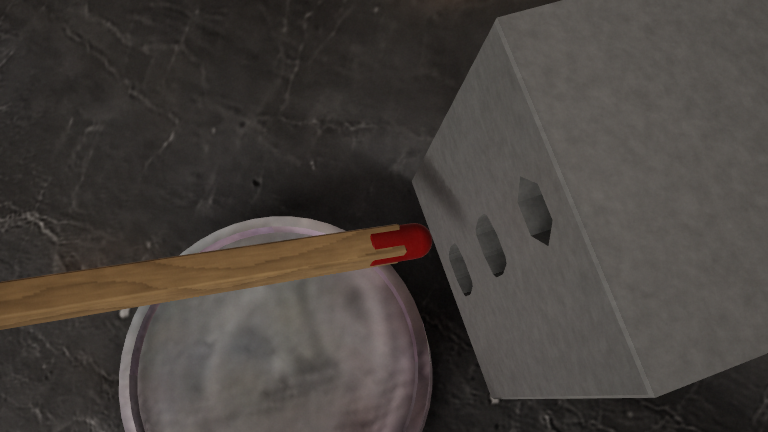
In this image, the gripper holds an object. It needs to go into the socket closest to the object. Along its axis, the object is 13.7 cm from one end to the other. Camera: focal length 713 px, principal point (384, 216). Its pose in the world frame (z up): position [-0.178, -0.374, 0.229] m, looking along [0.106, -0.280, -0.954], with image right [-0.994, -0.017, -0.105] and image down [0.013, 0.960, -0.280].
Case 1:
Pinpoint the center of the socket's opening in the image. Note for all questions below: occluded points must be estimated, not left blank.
(490, 245)
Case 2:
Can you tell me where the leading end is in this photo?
(430, 238)
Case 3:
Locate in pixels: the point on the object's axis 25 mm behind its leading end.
(312, 256)
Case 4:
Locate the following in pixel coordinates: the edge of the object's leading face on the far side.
(424, 240)
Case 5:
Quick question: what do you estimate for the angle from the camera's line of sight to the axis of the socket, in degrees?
72
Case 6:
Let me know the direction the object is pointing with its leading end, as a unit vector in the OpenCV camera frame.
[0.92, -0.13, 0.37]
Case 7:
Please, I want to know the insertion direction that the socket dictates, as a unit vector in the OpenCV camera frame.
[0.94, -0.29, 0.19]
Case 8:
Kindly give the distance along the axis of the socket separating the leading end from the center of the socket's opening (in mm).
10.6
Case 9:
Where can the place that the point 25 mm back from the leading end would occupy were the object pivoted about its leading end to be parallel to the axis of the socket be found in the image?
(312, 276)
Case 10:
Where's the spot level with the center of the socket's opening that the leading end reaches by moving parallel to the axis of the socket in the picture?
(478, 222)
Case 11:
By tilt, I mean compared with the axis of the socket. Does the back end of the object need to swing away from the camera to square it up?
Yes
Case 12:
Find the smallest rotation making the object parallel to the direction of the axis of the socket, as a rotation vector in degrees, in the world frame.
[-6, 12, 5]
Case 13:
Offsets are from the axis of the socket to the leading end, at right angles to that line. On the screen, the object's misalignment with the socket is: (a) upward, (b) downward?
(a) upward
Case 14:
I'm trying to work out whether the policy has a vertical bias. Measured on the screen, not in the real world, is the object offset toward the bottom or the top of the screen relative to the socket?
Top
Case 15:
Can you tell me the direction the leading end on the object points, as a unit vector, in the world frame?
[-0.88, -0.24, -0.42]
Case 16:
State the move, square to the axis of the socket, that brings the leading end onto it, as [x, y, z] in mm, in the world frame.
[-2.3, 5.3, 1.4]
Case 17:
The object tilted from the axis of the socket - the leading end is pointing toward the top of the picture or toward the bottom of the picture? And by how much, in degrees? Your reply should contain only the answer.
8° down
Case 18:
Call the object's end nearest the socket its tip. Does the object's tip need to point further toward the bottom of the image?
No
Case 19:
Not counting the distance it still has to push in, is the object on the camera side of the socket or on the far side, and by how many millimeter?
On the far side, 2.7 mm.
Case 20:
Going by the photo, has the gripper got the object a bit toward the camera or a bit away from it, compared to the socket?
A bit away from the camera, 2.7 mm.
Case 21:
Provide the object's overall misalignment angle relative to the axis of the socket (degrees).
14
